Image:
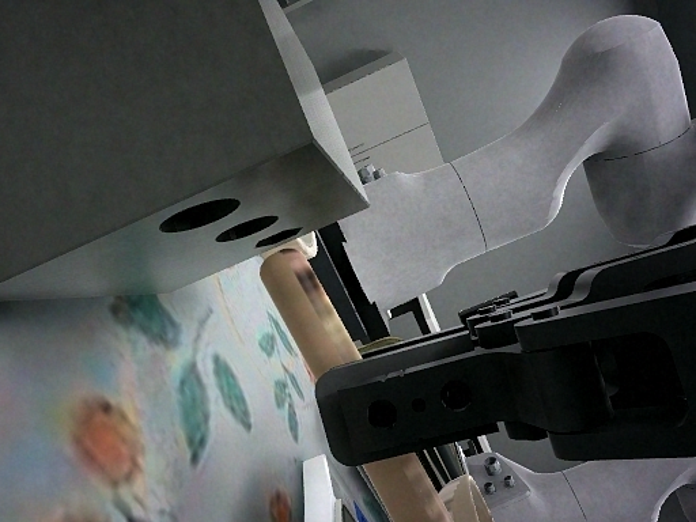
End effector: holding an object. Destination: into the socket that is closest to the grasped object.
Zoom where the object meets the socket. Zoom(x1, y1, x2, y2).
zoom(100, 190, 400, 490)
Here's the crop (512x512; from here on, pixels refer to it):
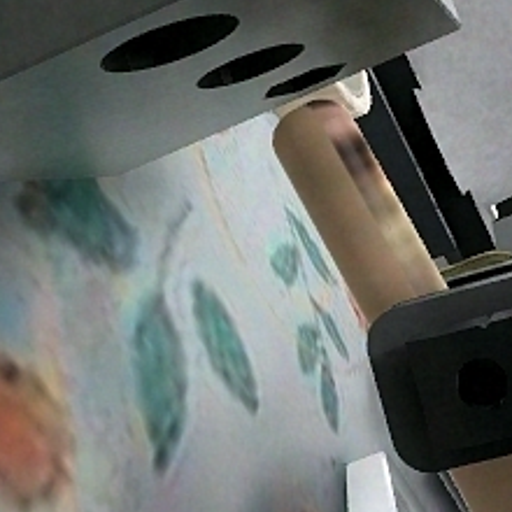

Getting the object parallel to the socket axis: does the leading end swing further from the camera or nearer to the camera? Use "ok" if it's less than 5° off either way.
ok

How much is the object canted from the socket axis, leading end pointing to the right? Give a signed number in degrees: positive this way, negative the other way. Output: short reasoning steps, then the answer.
Leading end at (299, 109)
50 mm back along its center line: (464, 407)
If it were straight, that would be at (422, 425)
The difference has a component of 44.7 px to the right
At about 6.93 px/mm, that's 44.7 / 6.93 = 6.5 mm
Its back end leans asin(6.5 / 50) = 7° that way, so its leading end points to the left
Answer: -7

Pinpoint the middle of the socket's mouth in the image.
(251, 66)

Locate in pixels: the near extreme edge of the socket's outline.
(245, 54)

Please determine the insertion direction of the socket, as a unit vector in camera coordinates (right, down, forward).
[-0.37, -0.92, 0.09]

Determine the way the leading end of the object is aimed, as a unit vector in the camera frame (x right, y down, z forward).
[-0.49, -0.86, 0.12]

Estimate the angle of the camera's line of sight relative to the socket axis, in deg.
78°

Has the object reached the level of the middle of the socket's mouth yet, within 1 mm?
No

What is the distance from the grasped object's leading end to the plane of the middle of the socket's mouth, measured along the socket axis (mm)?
9.0 mm

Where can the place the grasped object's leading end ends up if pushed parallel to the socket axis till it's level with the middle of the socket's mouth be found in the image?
(277, 54)

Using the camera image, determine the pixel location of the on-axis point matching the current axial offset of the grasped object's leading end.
(272, 121)
